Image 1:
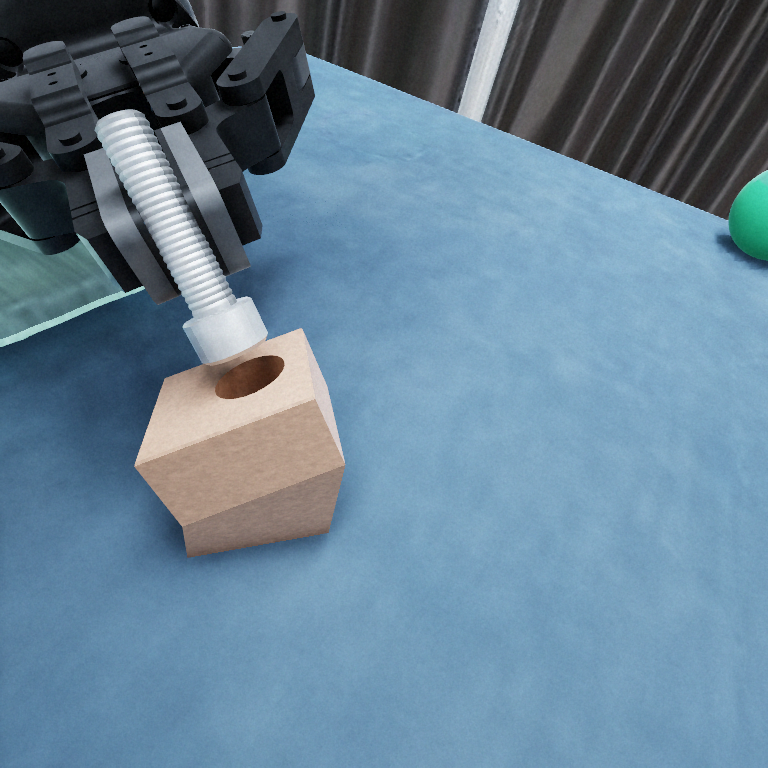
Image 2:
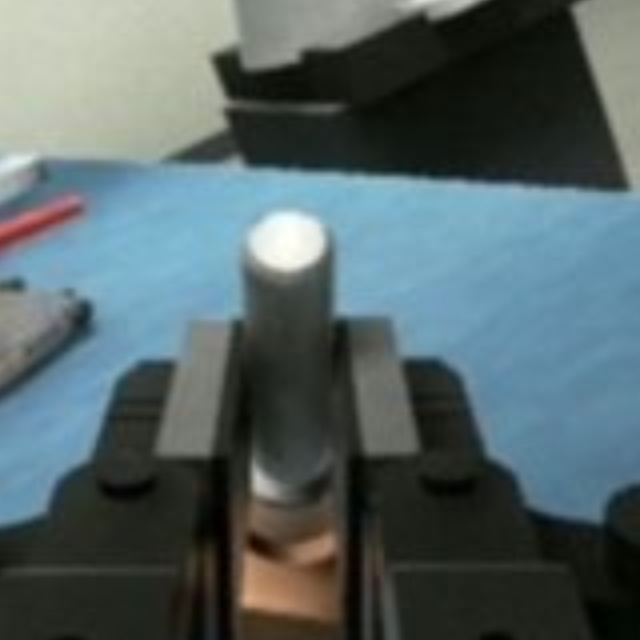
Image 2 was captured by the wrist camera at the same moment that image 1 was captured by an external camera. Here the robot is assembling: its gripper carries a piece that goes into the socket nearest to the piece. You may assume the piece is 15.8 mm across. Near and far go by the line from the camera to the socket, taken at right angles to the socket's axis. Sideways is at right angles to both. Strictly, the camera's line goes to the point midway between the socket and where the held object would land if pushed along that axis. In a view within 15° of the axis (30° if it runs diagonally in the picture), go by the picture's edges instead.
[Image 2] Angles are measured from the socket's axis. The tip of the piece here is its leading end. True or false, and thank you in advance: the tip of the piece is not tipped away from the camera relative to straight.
False

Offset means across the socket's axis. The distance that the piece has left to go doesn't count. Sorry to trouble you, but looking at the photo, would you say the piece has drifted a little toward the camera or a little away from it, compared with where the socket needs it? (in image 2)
toward

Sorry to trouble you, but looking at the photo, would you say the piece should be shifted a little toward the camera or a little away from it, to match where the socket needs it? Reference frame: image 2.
away
